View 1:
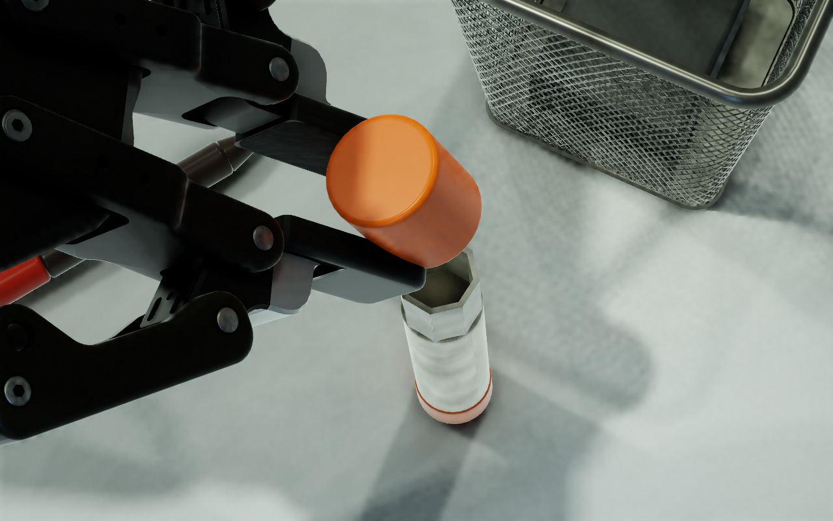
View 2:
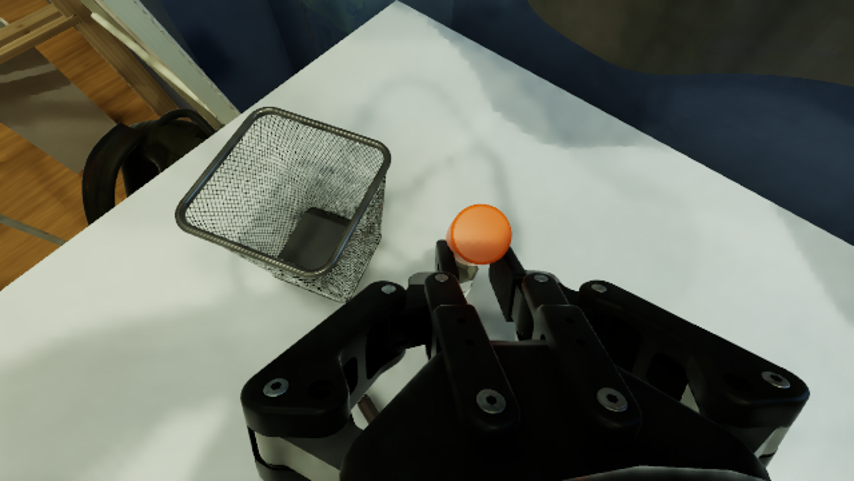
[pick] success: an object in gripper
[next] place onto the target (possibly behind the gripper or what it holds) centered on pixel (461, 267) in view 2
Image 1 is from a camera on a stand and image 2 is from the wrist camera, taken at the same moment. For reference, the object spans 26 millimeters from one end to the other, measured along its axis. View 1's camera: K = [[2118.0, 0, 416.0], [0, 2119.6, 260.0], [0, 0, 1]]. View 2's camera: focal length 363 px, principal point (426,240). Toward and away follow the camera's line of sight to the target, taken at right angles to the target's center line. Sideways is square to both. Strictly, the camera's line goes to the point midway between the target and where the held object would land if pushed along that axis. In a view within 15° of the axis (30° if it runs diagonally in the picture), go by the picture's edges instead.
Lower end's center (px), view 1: (429,215)
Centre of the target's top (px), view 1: (437,274)
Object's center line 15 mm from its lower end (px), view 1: (401,189)
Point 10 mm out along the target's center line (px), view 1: (435,259)
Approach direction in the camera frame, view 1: [0.05, 0.33, 0.94]
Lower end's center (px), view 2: (471,239)
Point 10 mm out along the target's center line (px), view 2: (463,260)
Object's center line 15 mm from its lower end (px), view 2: (476,236)
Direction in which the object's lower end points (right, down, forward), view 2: [-0.03, 0.08, 1.00]
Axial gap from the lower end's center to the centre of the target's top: 38 mm
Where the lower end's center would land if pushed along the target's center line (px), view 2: (461,267)
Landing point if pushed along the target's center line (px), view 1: (436,274)

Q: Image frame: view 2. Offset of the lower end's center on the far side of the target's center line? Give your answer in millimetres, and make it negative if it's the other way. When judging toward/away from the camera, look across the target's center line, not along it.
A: 0

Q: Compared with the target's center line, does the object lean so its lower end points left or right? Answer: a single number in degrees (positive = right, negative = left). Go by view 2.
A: -6.5

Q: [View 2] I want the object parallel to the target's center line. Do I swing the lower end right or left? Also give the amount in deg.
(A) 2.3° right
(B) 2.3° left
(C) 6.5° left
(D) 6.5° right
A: D

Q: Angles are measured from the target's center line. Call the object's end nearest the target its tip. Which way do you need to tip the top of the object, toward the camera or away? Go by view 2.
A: away

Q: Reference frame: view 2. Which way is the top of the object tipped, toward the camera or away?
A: toward

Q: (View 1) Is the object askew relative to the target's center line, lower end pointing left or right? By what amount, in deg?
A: 18.9° right
